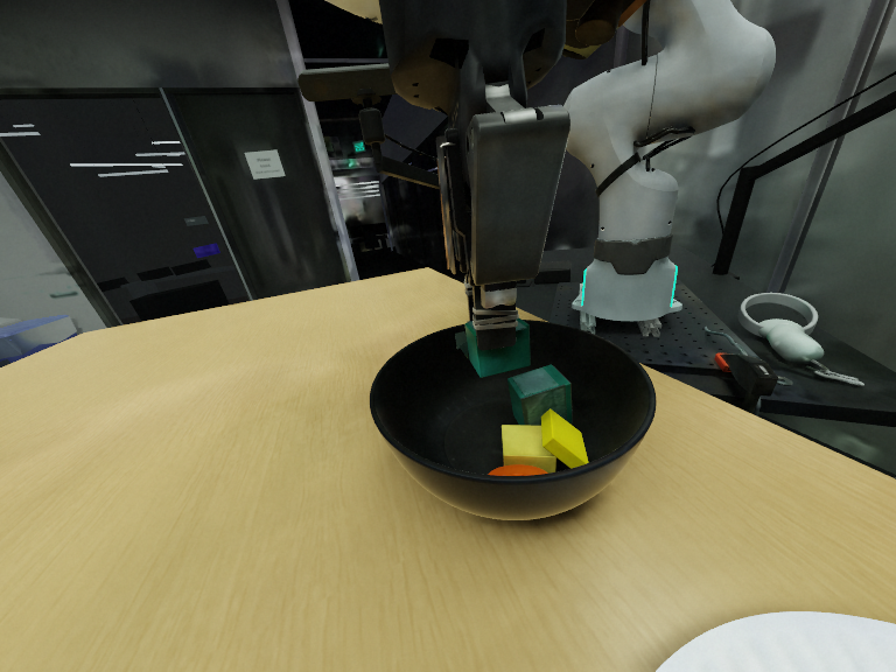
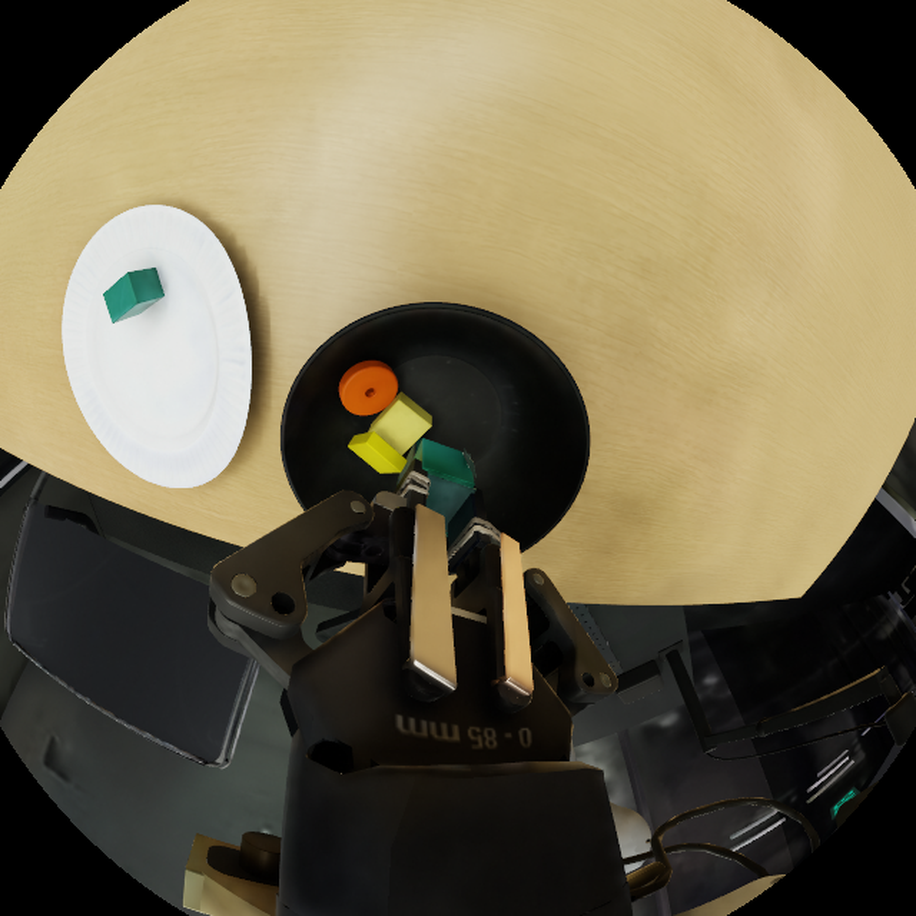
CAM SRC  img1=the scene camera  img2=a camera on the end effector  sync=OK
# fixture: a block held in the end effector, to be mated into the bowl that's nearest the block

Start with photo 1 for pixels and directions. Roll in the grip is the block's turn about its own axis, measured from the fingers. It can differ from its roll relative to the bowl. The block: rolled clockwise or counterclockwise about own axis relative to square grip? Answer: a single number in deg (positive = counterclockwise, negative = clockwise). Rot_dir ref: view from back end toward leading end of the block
7
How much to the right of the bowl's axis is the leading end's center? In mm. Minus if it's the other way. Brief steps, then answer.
Leading end at [497, 363], bowl at [498, 366]
Gap along the axis ≈ 3.0 mm
Pushed straight in, it lands at [498, 367]
Its miss has a component of 0.3 px left
Scale that way ≈ 1.52 px/mm
Offset = 0.3 / 1.52 = 0.2 mm
Answer: -0.2
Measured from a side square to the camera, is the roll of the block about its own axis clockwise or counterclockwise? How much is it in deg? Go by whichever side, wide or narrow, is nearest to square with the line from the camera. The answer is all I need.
18° counterclockwise
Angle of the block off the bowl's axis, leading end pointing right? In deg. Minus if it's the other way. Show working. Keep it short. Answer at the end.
Leading end at [497, 363]
10 mm back along its center line: [496, 350]
If it were straight, that would be at [497, 350]
The difference has a component of 0.6 px left
At about 1.56 px/mm, that's 0.6 / 1.56 = 0.4 mm
Its back end leans asin(0.4 / 10) = 2° that way, so its leading end points right
Answer: 2
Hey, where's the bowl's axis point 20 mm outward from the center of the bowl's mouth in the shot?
[497, 340]
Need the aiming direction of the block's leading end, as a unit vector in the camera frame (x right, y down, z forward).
[0.15, 0.91, 0.38]
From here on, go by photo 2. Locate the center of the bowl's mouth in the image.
[434, 468]
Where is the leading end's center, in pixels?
[434, 471]
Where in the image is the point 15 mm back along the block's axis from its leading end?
[435, 487]
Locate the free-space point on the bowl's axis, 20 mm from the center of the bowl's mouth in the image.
[434, 491]
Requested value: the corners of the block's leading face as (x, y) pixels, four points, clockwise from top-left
[423, 435], [470, 452], [444, 502], [400, 488]
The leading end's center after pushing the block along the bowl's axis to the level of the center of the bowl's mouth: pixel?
[434, 468]
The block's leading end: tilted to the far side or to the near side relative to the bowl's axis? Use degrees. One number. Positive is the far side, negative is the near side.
1
